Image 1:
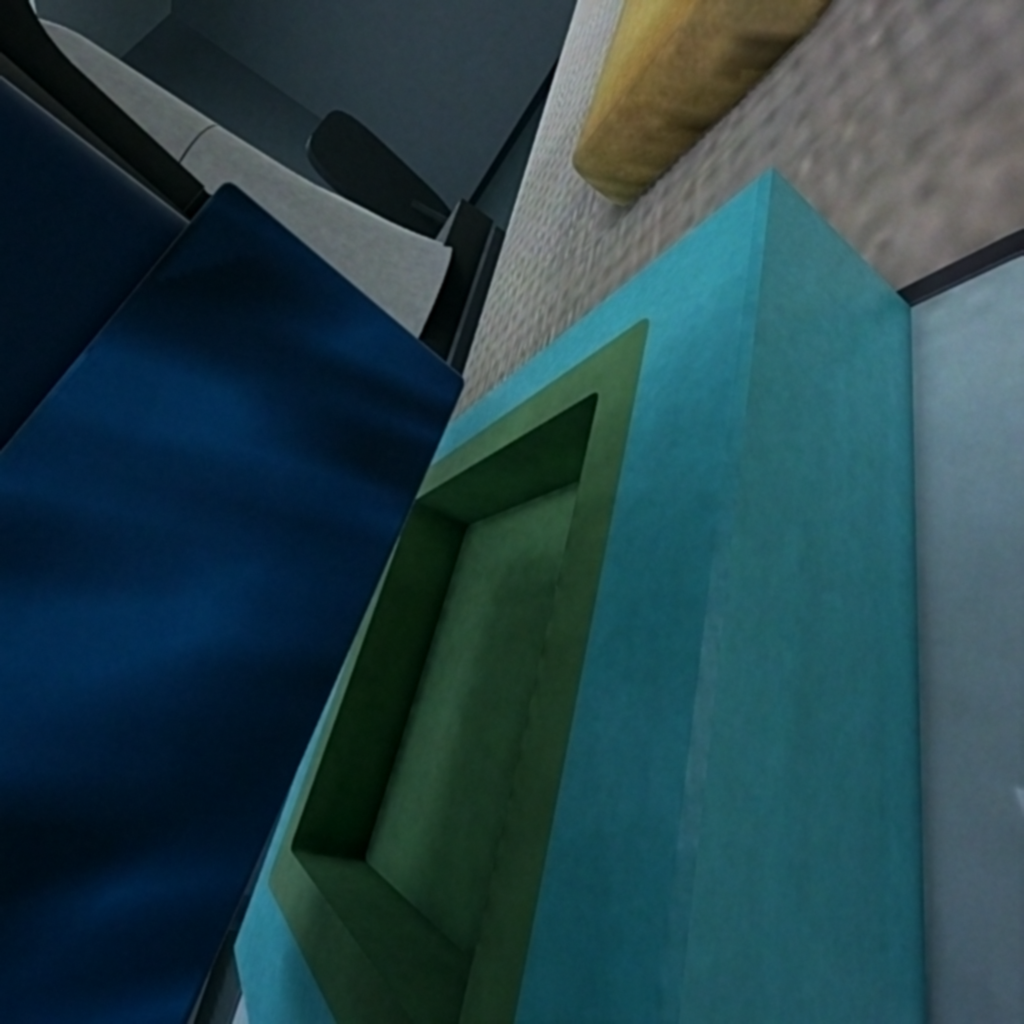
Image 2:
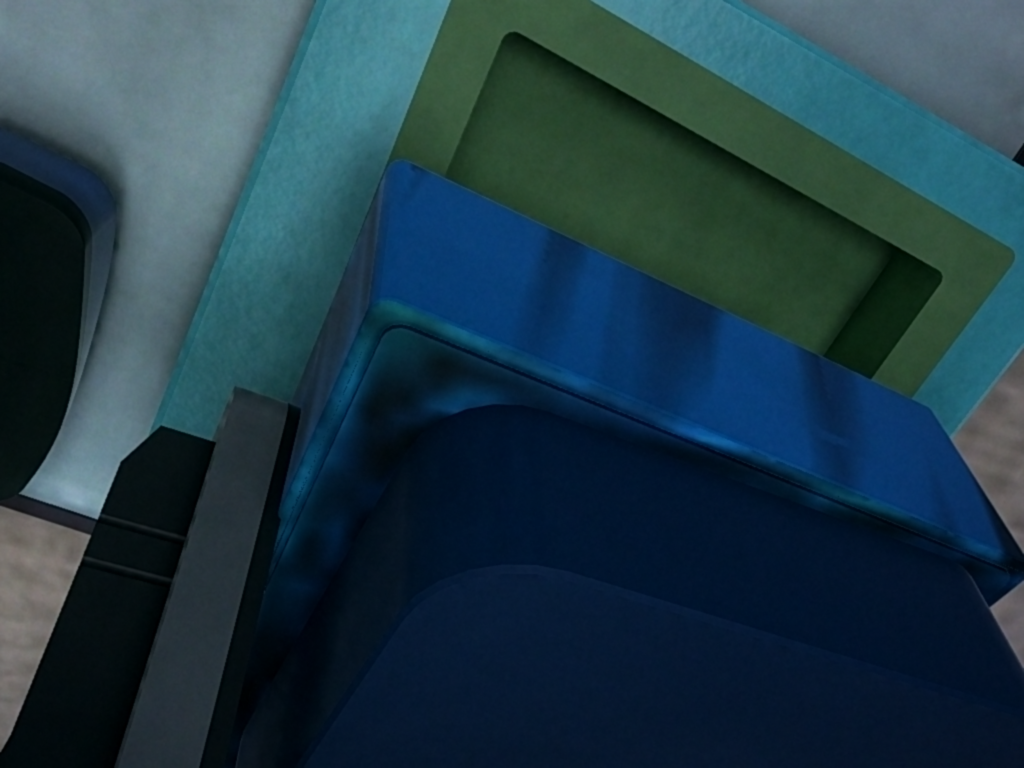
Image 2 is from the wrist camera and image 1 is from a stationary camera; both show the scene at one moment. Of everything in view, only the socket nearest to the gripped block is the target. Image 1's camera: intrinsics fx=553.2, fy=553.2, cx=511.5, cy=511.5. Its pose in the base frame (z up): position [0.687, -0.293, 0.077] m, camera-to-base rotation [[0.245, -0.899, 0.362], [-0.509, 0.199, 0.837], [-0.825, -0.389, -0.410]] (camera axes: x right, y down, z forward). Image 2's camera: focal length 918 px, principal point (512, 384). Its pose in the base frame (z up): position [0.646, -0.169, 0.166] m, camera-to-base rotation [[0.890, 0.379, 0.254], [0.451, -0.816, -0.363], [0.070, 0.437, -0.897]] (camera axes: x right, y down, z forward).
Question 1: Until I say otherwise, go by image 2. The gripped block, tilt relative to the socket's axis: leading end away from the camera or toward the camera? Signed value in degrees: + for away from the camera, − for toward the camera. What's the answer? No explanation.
-11
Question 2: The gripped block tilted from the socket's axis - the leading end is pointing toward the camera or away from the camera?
toward
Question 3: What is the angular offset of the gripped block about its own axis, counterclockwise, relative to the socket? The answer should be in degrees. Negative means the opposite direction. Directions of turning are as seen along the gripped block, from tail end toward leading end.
0
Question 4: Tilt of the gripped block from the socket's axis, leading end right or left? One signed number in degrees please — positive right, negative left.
4
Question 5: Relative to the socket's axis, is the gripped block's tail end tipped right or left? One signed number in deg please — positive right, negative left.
-4
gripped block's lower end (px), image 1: (203, 684)
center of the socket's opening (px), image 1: (417, 660)
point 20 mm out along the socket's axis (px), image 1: (290, 620)
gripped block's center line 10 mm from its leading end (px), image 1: (109, 653)
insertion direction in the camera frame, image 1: [0.83, 0.39, 0.41]
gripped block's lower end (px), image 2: (547, 496)
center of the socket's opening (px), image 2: (619, 368)
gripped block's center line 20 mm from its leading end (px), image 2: (562, 634)
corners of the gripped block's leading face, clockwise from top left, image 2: (396, 153), (944, 399), (638, 701), (195, 583)
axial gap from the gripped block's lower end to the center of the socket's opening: 27.6 mm
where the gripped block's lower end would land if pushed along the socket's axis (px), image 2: (527, 394)
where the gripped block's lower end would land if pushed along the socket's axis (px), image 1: (419, 738)
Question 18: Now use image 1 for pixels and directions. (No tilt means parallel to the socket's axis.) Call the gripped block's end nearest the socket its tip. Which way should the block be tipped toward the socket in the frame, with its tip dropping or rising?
rising
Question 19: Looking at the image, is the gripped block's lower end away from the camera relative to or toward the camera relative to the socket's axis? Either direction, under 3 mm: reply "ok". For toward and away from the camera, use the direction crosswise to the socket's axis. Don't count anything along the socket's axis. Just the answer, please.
toward
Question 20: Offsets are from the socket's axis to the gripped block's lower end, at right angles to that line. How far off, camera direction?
9.7 mm too close to the camera.
